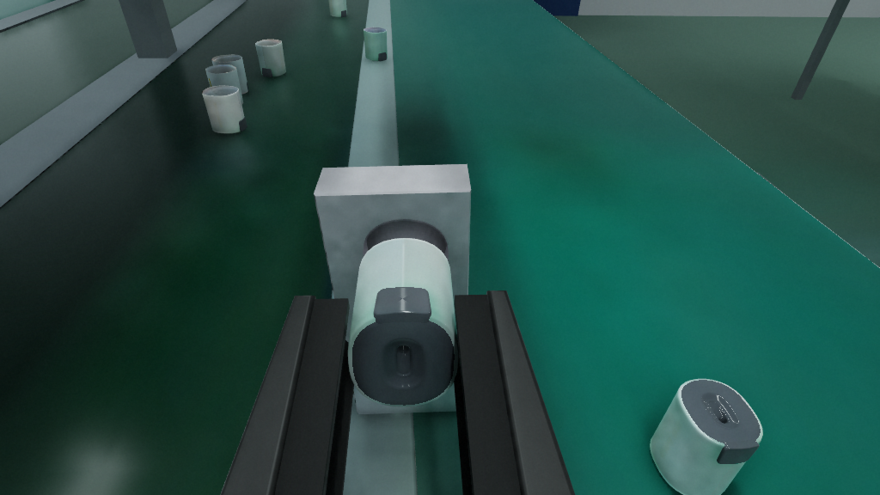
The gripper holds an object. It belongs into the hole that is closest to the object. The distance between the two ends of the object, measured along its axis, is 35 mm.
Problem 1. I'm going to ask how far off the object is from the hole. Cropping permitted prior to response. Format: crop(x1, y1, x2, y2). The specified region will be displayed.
crop(260, 140, 590, 470)
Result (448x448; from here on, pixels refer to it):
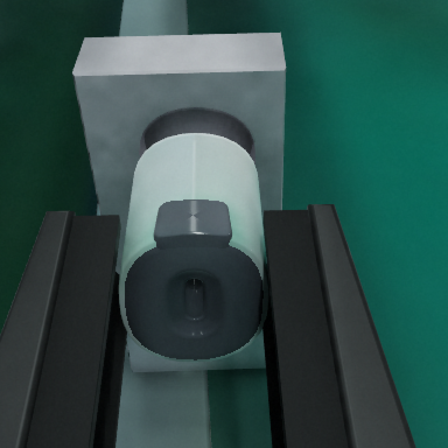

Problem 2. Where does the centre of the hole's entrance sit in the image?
[197, 160]

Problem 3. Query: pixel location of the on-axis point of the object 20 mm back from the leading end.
[195, 249]

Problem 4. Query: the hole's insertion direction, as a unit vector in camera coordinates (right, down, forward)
[-0.03, -0.60, 0.80]

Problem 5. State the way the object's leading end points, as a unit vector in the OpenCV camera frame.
[-0.05, -0.48, 0.88]

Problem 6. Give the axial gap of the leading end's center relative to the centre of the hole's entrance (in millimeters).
16.7

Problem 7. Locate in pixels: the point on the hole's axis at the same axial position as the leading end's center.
[195, 206]

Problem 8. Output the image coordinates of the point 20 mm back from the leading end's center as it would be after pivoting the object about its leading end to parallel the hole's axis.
[193, 260]

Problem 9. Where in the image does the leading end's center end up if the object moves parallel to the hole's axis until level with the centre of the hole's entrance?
[198, 147]

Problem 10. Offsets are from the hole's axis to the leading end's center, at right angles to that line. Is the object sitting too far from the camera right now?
No

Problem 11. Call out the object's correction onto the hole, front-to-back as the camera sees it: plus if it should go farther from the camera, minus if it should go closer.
+3.9 mm

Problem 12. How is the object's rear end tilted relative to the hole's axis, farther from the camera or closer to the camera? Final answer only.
Closer

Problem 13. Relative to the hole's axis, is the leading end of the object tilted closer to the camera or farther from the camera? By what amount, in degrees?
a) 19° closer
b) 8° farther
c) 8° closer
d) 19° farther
b
